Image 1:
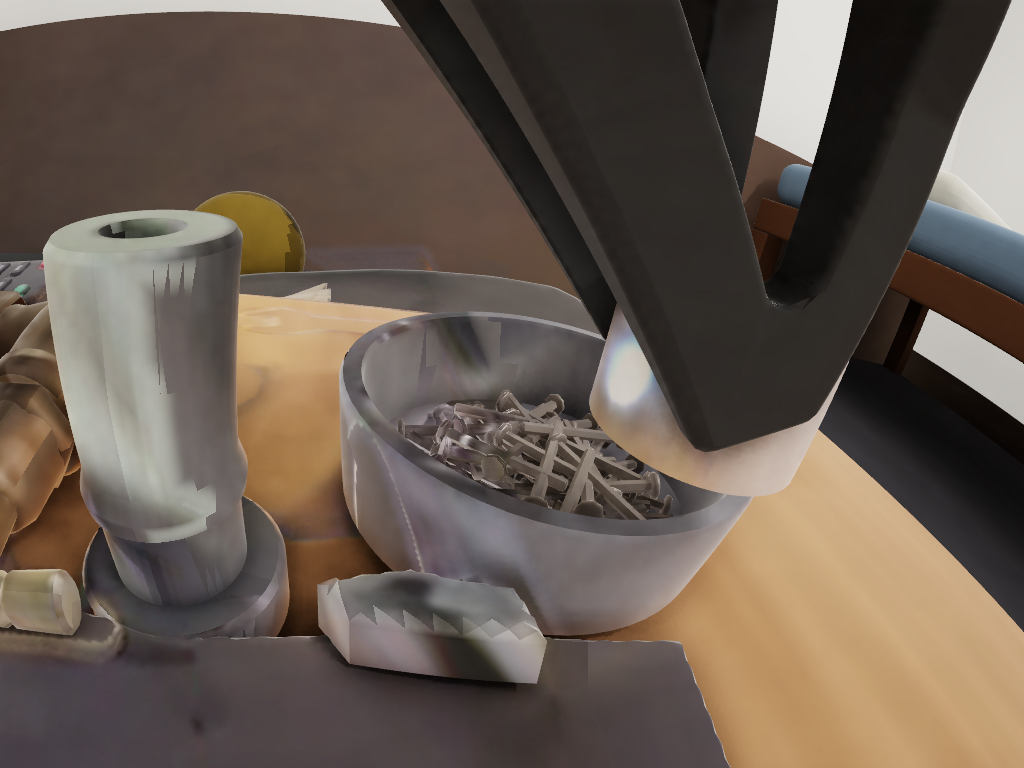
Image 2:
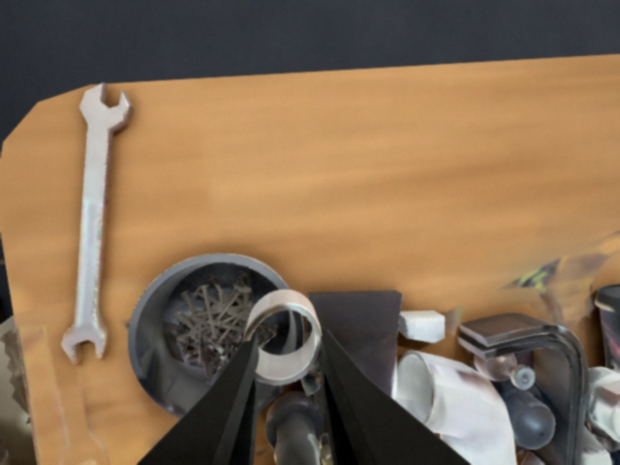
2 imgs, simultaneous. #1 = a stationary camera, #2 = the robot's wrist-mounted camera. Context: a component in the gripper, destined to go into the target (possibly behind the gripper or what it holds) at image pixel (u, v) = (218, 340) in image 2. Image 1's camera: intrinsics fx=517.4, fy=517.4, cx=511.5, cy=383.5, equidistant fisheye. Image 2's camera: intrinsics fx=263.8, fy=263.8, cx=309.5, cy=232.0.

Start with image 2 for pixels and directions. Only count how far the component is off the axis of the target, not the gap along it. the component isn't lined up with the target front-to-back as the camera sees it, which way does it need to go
back, away from the camera

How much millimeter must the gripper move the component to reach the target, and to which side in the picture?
24.1 mm to the left
